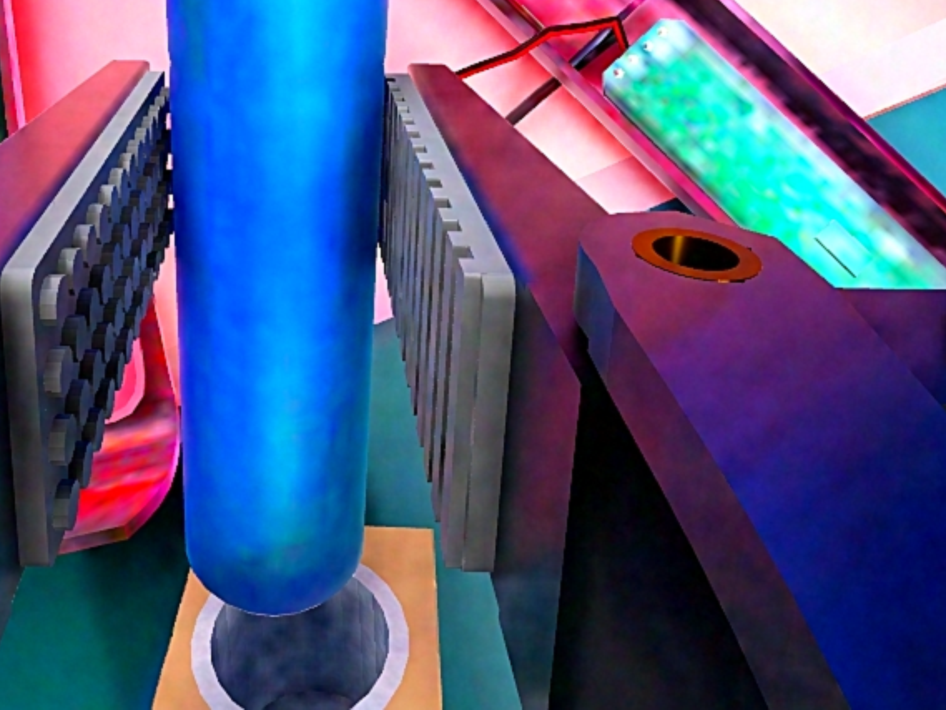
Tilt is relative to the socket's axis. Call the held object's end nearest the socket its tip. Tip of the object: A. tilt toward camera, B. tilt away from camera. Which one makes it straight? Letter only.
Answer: A

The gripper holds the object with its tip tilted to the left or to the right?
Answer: The tip is tilted to the left.

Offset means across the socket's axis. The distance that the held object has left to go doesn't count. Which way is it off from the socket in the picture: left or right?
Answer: Left

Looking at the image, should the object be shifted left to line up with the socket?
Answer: No

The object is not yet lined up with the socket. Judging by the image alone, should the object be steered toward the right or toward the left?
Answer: Toward the right

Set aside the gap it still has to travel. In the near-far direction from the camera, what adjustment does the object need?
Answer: Move it nearer the camera.
